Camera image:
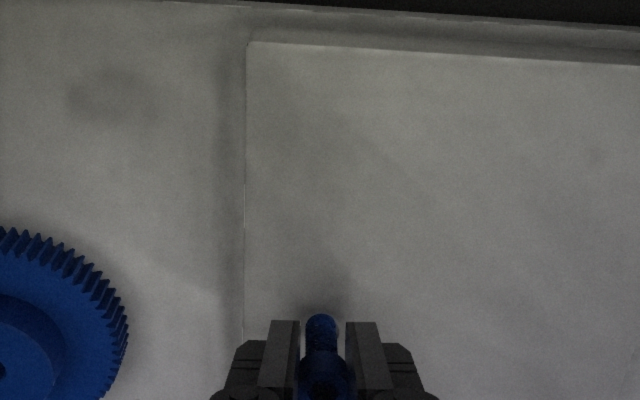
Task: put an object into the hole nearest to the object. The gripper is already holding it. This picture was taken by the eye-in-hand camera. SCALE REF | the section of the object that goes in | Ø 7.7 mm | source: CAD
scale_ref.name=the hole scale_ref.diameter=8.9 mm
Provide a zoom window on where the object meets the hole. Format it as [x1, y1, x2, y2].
[240, 240, 400, 400]
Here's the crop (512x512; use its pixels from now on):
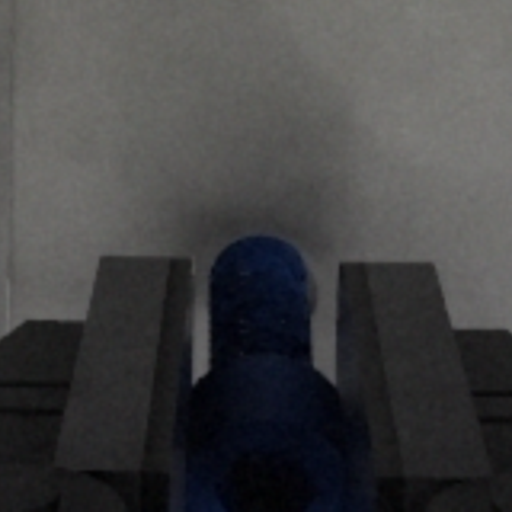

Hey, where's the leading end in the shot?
[258, 275]

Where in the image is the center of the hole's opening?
[260, 297]

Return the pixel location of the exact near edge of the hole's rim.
[259, 252]

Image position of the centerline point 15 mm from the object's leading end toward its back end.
[262, 389]

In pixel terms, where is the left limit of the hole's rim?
[204, 297]

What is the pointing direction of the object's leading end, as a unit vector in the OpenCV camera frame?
[-0.02, -0.39, 0.92]

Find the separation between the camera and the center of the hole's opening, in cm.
17.8 cm

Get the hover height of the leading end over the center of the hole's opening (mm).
1.1 mm

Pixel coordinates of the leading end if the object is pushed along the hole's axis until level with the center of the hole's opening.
[258, 266]

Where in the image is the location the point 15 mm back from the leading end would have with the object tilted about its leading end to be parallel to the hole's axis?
[259, 404]

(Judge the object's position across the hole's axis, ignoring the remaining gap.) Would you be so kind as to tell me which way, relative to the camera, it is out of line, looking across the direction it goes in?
Toward the camera

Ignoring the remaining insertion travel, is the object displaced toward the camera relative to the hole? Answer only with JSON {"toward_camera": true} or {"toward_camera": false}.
{"toward_camera": true}

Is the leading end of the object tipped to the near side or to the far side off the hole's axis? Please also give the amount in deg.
Far side, 5°

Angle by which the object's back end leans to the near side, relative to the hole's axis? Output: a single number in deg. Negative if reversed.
5
